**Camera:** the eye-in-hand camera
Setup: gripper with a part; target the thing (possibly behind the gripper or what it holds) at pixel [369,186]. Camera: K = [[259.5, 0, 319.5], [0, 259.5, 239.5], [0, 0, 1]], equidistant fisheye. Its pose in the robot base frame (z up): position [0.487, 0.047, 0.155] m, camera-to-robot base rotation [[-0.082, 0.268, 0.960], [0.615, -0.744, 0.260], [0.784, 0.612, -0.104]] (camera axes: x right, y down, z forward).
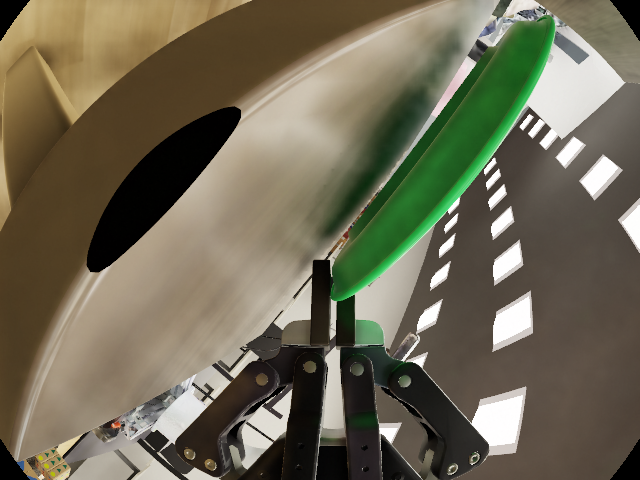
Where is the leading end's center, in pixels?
(419, 140)

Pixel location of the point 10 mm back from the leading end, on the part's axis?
(434, 152)

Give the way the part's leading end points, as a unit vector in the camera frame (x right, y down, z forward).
[-0.78, -0.62, 0.07]

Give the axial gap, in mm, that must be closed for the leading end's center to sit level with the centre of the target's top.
6.2 mm

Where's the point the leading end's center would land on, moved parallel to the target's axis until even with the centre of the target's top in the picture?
(409, 132)

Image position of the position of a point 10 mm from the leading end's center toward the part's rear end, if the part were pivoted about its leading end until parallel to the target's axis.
(435, 152)

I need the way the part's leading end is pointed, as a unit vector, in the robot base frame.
[-0.04, 0.00, -1.00]

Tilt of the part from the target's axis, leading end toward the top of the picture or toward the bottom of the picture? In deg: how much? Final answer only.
1° up

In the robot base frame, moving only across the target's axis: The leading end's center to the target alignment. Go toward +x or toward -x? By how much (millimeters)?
14.9 mm +x

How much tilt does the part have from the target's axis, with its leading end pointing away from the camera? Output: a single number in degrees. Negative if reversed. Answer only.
-2

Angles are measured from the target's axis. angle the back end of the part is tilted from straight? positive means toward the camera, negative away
-2°

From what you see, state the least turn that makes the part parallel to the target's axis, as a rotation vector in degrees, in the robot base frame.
[0, -2, 0]
